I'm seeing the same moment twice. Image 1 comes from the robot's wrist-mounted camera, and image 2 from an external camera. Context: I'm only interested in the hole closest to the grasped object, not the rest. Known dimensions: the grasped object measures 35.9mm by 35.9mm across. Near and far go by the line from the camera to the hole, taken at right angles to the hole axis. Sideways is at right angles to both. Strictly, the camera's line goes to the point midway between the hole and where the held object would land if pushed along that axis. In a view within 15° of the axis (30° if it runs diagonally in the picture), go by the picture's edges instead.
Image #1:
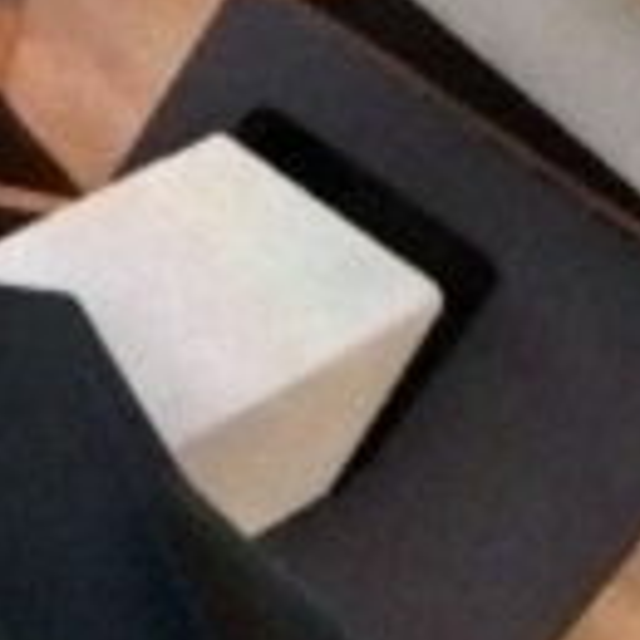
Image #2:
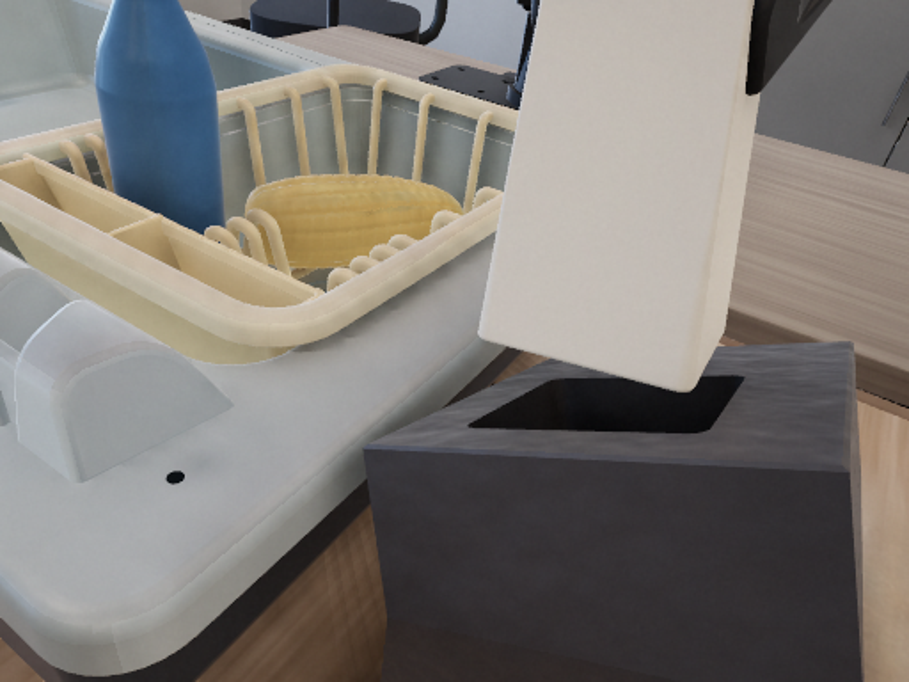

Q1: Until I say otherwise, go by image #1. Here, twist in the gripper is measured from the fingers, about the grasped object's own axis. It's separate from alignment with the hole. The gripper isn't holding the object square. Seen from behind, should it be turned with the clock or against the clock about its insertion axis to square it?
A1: It should be turned with the clock.
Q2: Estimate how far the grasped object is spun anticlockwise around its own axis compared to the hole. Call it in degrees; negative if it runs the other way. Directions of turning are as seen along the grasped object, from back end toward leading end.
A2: 2
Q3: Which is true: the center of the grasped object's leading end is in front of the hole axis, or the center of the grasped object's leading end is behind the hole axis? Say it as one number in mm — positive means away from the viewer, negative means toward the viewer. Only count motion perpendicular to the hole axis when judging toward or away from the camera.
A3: 0.3
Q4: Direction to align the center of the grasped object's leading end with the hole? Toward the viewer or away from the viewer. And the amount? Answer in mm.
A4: 0.3 mm toward
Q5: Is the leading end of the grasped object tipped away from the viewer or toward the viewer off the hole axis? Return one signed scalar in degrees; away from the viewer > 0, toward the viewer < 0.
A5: -20
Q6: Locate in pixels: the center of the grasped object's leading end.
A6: (273, 317)
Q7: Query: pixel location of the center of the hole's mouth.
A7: (297, 304)
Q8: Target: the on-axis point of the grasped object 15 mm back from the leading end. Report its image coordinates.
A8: (205, 356)
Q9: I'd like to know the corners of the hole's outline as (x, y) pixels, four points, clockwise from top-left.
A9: (257, 96), (507, 267), (336, 506), (104, 334)
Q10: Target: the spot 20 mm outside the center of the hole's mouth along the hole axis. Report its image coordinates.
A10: (257, 328)
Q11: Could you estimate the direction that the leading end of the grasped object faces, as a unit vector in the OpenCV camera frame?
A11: [0.55, -0.12, 0.82]
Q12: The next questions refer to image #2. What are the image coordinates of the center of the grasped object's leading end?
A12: (606, 337)
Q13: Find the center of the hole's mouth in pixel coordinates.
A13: (611, 400)
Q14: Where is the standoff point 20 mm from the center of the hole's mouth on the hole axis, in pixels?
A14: (600, 290)
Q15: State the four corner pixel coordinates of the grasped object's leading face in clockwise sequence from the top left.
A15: (472, 343), (549, 291), (725, 331), (688, 404)
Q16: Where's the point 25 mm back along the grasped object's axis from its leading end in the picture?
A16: (630, 197)
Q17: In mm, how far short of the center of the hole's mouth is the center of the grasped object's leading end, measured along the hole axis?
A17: 11.6 mm
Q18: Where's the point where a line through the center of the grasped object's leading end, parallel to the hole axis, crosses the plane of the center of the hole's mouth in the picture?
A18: (612, 400)
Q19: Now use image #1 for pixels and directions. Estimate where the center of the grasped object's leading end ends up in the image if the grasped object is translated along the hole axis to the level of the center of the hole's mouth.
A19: (295, 304)
